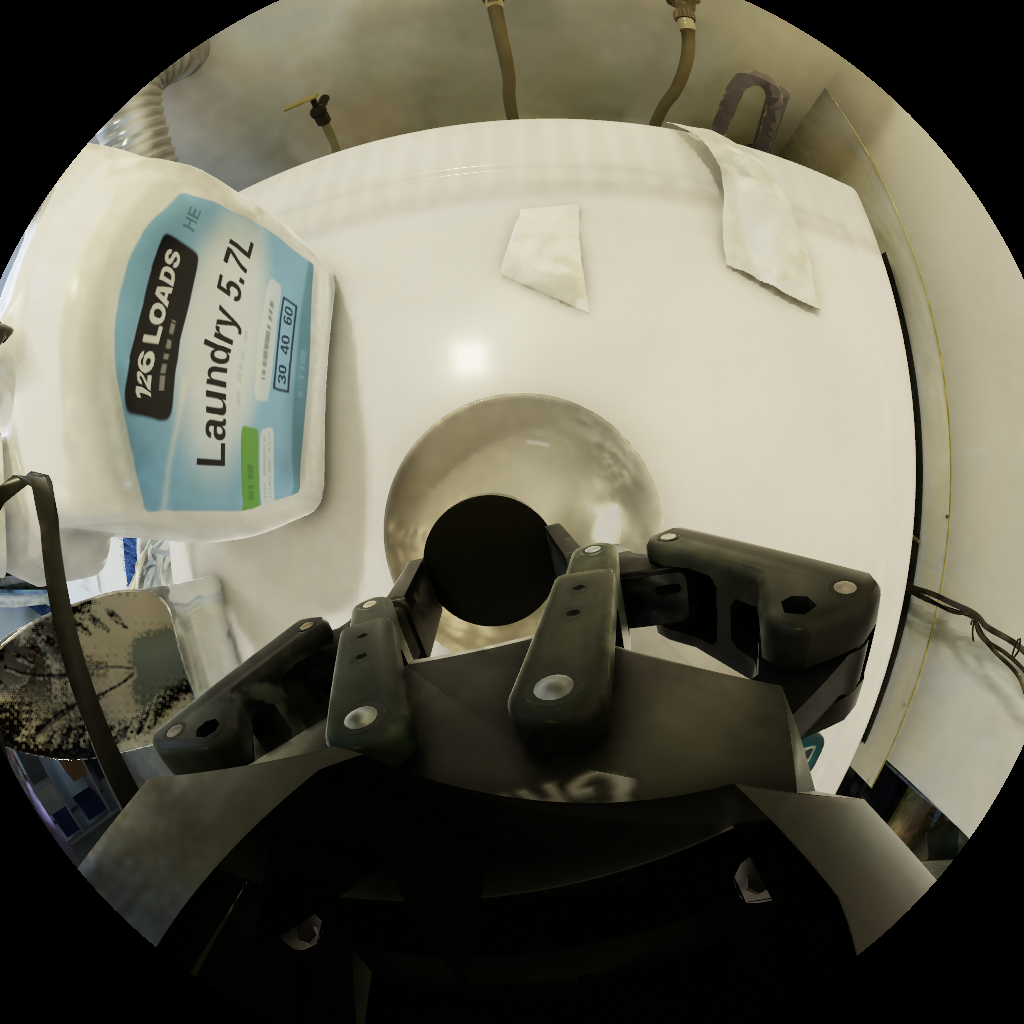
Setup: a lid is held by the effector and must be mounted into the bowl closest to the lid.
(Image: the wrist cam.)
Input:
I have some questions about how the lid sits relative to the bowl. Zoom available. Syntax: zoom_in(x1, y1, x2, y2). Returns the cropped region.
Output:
zoom_in(240, 200, 780, 740)
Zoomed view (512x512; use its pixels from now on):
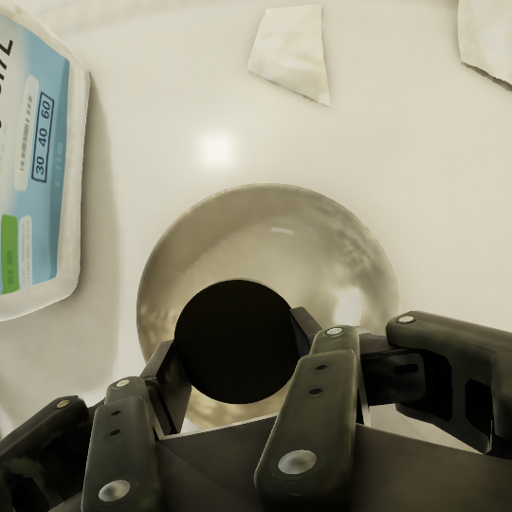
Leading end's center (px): [238, 336]
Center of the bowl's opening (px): [265, 321]
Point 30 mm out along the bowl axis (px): [259, 330]
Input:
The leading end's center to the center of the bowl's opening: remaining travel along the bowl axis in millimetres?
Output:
Unclear from nearly end-on: probably 18 to 38 mm. A look from the side would settle it.
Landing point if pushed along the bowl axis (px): [249, 324]
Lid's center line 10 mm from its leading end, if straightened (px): [235, 340]
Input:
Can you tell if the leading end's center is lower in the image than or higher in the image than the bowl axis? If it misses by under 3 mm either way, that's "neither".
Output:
neither
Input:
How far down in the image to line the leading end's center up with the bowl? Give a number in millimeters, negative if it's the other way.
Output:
-2.0
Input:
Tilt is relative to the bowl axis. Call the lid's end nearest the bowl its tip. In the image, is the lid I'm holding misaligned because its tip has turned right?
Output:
No
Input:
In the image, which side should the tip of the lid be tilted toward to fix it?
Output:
Right
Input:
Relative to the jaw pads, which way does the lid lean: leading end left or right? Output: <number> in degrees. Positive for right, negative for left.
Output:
0.5
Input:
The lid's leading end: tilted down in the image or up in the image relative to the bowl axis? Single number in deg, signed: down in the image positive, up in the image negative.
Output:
-2.6
